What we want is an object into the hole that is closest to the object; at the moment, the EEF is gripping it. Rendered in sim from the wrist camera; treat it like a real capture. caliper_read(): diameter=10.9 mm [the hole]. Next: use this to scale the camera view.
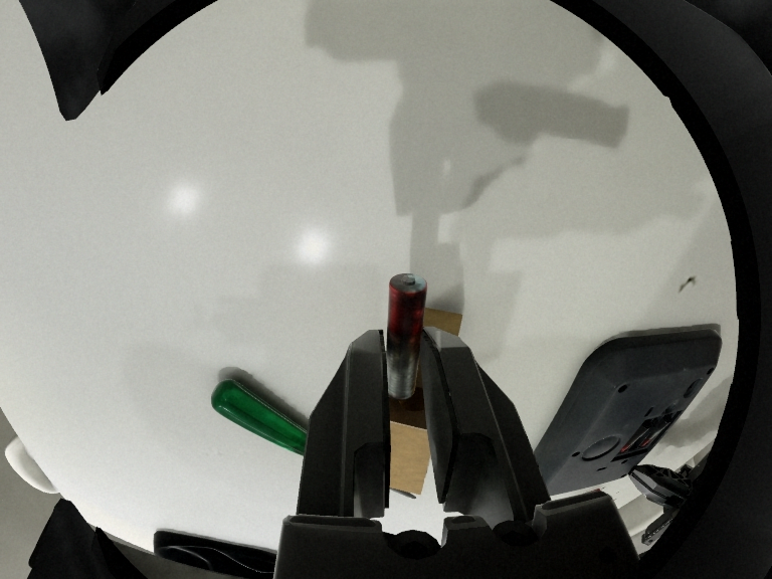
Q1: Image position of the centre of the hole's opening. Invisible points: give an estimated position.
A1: [414, 398]
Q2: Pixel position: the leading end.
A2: [399, 390]
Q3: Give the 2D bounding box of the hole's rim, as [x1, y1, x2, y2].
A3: [398, 386, 430, 411]
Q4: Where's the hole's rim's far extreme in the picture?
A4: [415, 386]
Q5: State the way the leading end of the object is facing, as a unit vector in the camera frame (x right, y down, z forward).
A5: [-0.03, 0.84, 0.55]
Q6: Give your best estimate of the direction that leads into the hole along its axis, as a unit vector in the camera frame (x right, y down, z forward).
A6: [-0.02, 0.83, 0.56]
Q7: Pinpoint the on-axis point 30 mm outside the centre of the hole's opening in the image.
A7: [422, 332]
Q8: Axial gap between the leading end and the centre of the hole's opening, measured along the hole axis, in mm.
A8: 1 mm
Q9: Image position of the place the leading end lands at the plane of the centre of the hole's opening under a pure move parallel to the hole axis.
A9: [399, 392]
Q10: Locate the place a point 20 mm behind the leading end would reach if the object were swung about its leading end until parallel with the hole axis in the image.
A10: [402, 348]
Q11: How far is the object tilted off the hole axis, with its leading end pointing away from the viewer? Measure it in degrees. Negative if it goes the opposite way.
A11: -1
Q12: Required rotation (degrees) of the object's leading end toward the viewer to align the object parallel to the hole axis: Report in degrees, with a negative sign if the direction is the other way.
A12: -1
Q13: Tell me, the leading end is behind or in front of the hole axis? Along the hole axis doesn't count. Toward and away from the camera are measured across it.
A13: Behind
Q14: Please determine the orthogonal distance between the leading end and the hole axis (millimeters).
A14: 6 mm
